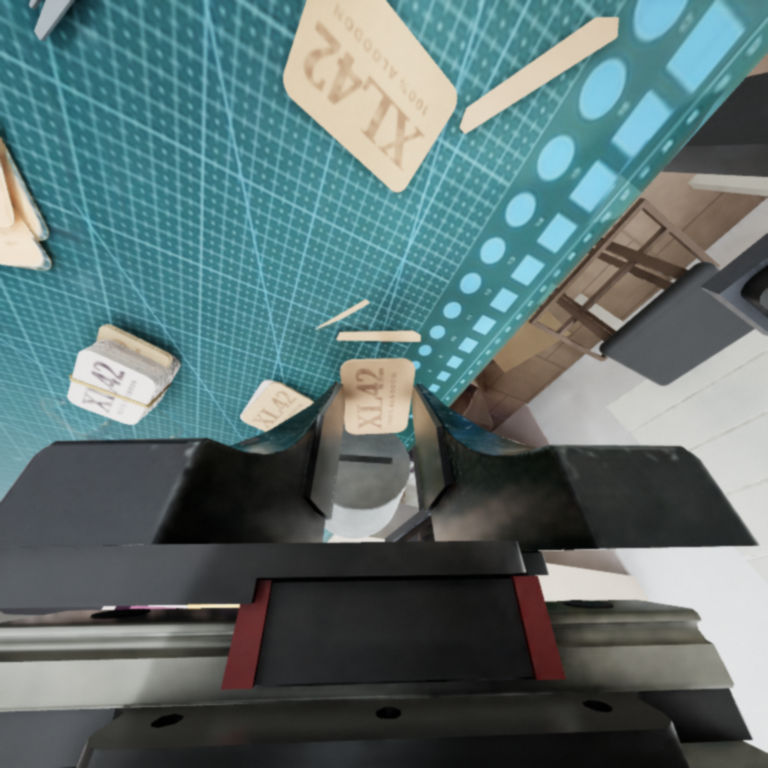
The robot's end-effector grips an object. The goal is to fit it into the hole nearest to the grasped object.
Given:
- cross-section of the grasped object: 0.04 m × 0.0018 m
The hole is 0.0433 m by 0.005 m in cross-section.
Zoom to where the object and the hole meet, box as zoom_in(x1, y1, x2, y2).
zoom_in(300, 320, 470, 490)
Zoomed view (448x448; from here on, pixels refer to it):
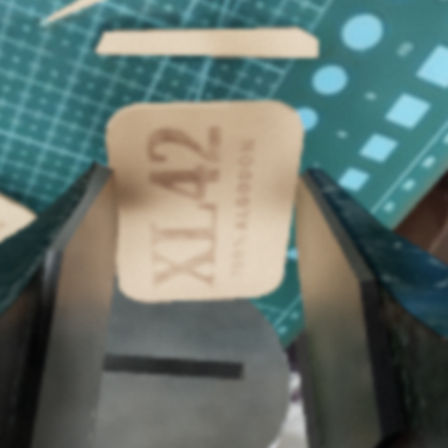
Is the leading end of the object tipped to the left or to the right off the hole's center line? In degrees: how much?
7° right
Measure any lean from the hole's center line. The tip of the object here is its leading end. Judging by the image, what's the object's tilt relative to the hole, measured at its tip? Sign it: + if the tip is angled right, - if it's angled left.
7°
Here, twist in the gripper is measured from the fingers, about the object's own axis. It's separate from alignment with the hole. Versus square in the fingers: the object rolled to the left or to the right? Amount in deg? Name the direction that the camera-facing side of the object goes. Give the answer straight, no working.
4° right
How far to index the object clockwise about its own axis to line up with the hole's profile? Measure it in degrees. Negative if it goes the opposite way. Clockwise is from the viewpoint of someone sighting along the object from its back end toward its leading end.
+3
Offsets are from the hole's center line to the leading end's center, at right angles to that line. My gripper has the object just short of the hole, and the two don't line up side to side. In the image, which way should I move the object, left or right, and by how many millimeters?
Left, 7 mm
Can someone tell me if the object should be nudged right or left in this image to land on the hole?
It should be nudged left.
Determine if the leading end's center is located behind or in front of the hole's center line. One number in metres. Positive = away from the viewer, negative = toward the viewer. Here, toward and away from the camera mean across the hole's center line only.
+0.011
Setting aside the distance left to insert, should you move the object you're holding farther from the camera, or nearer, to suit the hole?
Nearer
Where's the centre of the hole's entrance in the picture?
(160, 366)
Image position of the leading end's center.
(200, 296)
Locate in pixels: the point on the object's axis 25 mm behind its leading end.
(203, 226)
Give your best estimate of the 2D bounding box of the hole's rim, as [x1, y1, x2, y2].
[73, 351, 245, 380]
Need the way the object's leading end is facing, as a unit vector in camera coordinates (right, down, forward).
[-0.04, 0.76, 0.65]
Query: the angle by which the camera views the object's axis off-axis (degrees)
39
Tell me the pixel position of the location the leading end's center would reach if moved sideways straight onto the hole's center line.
(167, 327)
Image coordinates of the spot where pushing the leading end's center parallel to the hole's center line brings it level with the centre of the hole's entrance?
(192, 335)
